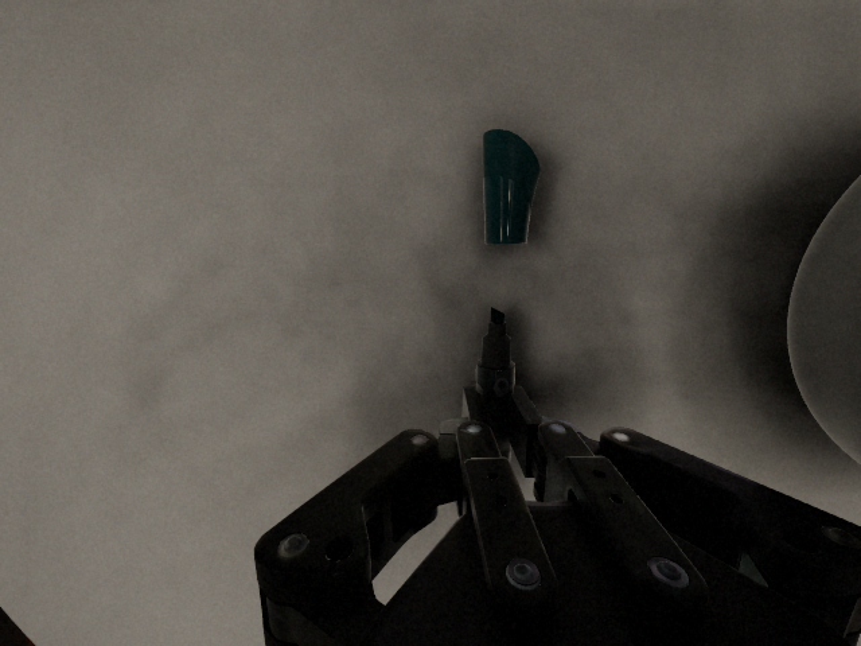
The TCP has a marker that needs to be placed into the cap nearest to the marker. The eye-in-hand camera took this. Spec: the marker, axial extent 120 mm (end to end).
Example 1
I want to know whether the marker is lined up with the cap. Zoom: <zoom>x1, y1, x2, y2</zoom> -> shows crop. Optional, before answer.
<zoom>380, 210, 570, 400</zoom>
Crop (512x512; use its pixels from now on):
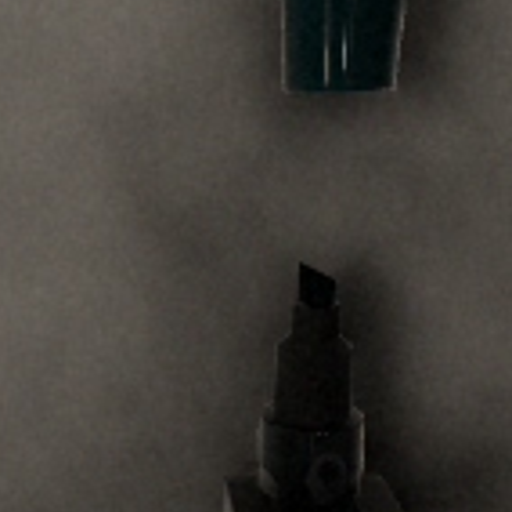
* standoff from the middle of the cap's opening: 25.6 mm
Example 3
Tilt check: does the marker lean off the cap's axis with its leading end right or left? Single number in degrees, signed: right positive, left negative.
1
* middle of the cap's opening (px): [338, 90]
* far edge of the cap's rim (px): [338, 89]
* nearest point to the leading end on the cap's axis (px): [334, 260]
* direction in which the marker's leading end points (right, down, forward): [0.00, -0.97, -0.22]
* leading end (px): [312, 263]
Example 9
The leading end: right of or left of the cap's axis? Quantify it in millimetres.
left, 3.3 mm
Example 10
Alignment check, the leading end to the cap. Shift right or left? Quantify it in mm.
right, 3.3 mm
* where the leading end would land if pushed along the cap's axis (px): [316, 91]
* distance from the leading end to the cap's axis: 3.9 mm
